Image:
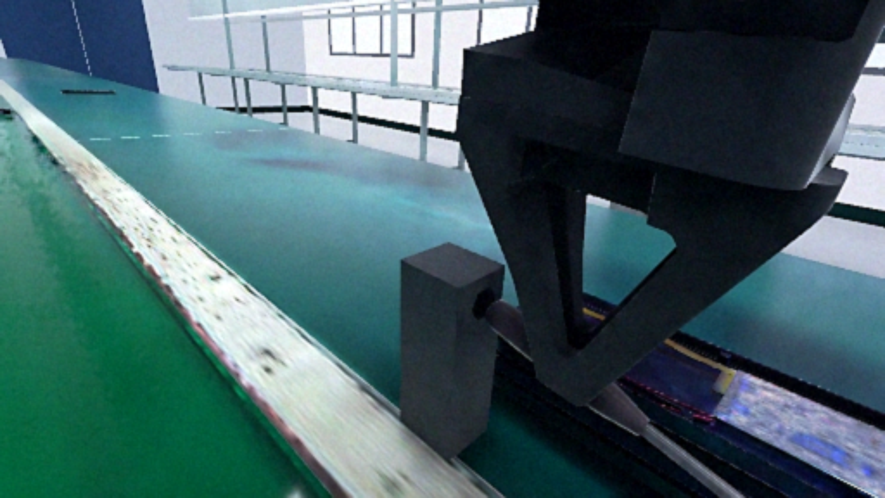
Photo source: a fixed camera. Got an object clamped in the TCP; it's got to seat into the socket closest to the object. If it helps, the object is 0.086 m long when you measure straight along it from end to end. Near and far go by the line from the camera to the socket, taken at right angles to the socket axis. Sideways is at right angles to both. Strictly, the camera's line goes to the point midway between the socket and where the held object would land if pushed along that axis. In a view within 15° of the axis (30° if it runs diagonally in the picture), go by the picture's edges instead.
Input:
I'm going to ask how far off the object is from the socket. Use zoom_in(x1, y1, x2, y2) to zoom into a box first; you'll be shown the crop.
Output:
zoom_in(430, 230, 610, 410)
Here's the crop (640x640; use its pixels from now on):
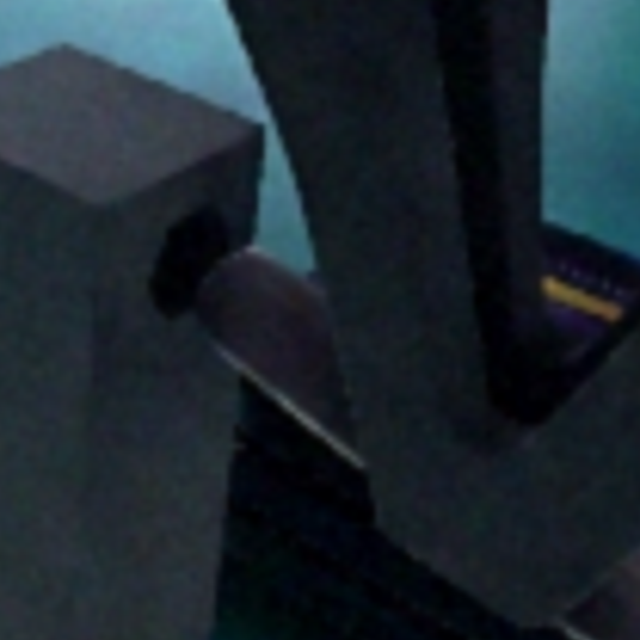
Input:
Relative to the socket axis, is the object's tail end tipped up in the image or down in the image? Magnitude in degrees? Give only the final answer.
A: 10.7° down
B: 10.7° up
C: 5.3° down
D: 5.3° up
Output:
A
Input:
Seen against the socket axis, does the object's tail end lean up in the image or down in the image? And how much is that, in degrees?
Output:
Down, 10.7°
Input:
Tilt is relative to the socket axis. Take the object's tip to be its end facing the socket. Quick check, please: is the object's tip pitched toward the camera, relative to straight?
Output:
Yes
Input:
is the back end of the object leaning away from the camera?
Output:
yes
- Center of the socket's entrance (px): (189, 262)
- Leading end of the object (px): (218, 281)
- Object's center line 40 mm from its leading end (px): (603, 582)
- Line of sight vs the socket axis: 59.0°
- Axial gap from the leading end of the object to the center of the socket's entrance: 3.5 mm
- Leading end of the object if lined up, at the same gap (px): (219, 276)
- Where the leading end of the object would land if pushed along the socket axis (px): (188, 266)
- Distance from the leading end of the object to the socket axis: 0.5 mm
